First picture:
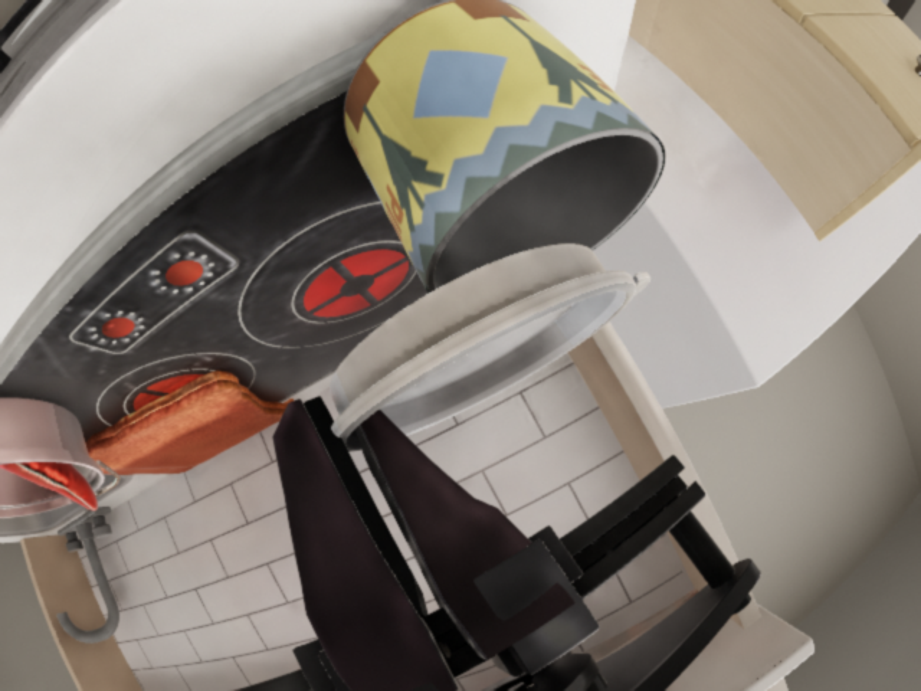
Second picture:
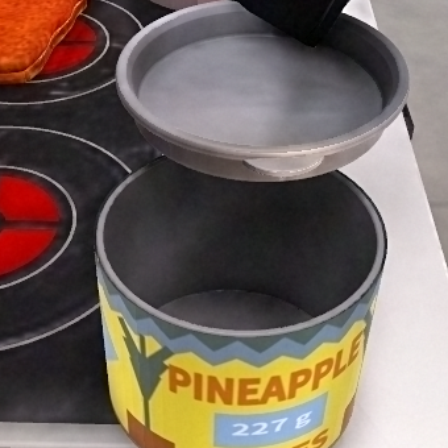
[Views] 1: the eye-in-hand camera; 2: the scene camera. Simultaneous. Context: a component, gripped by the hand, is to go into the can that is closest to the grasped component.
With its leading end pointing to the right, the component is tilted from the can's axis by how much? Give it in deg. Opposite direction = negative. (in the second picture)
0

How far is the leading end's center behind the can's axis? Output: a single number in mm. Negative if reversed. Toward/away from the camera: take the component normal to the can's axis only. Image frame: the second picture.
28.4
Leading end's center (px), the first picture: (467, 334)
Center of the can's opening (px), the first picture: (553, 230)
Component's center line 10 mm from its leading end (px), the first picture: (491, 378)
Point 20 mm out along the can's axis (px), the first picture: (601, 305)
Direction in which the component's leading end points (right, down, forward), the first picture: [-0.46, -0.86, 0.24]
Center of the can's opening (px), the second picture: (239, 228)
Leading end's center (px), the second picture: (258, 103)
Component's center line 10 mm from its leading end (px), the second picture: (261, 65)
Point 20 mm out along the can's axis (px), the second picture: (243, 152)
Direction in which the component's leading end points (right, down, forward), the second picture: [0.02, 0.72, 0.69]
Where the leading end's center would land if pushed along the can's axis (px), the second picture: (255, 151)
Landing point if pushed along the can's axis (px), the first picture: (438, 279)
